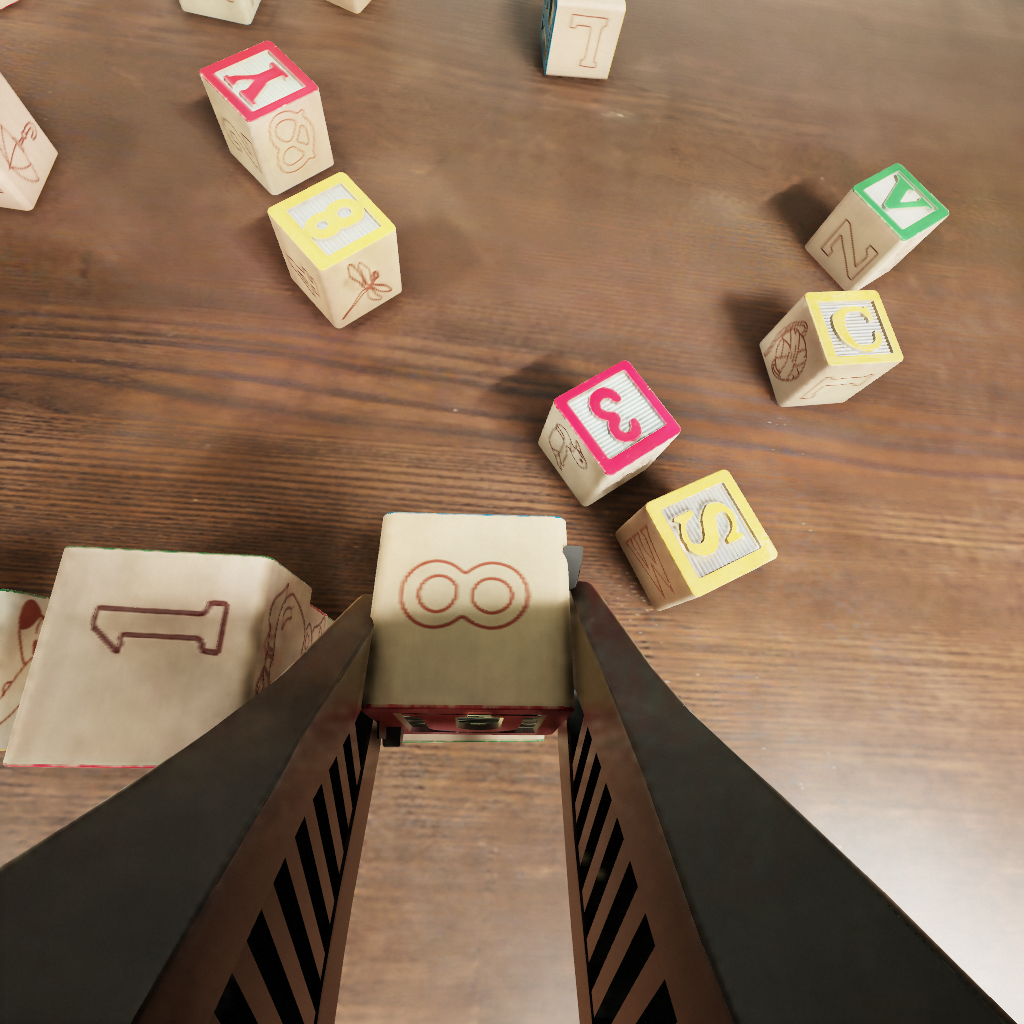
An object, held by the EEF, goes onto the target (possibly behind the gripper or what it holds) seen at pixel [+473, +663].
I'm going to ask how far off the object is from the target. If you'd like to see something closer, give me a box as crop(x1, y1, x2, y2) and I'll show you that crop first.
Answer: crop(330, 470, 640, 780)
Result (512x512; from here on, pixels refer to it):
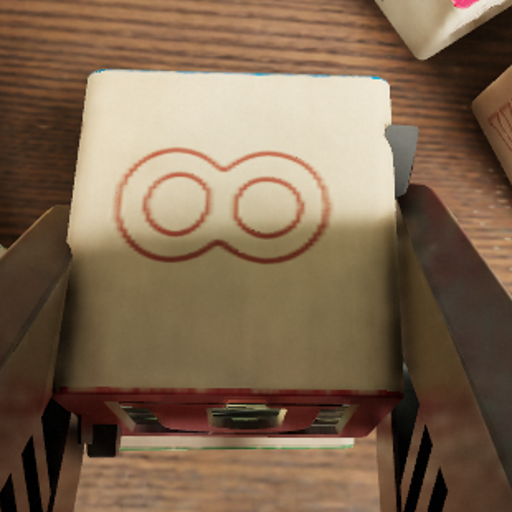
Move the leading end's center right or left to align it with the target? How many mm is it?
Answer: Right, 0.3 mm
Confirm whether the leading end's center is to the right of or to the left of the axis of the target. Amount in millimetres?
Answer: Left, 0.3 mm
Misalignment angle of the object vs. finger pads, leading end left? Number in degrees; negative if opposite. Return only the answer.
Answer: 0
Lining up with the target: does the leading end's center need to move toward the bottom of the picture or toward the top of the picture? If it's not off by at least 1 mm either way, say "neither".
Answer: Down
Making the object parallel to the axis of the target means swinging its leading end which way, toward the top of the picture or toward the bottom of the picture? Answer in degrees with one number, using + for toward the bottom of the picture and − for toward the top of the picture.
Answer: -10
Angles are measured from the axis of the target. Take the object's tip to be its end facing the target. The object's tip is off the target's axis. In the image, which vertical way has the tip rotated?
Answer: Down
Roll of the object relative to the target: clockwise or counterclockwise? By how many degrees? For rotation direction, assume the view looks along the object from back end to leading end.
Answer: Clockwise, 1°
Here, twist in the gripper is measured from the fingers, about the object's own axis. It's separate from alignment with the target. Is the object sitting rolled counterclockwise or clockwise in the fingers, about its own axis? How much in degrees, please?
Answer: Clockwise, 2°
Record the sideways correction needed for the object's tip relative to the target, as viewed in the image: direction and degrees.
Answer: Left, 4°
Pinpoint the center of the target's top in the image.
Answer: (237, 318)
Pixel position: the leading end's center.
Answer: (237, 301)
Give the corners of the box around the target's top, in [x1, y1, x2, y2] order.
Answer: [108, 194, 355, 452]
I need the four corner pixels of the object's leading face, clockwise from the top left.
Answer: (124, 179), (358, 184), (366, 438), (97, 436)
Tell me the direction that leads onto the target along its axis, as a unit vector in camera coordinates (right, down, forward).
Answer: [-0.12, 0.30, 0.94]
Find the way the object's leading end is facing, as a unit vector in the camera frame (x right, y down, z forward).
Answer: [-0.05, 0.47, 0.88]
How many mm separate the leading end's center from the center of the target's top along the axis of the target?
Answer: Unclear when looking along the axis: roughly 0 to 11 mm. A look from the side would help.
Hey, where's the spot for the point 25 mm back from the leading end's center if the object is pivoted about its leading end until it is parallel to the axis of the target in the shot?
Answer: (252, 284)
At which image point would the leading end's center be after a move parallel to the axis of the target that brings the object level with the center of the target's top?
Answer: (235, 304)
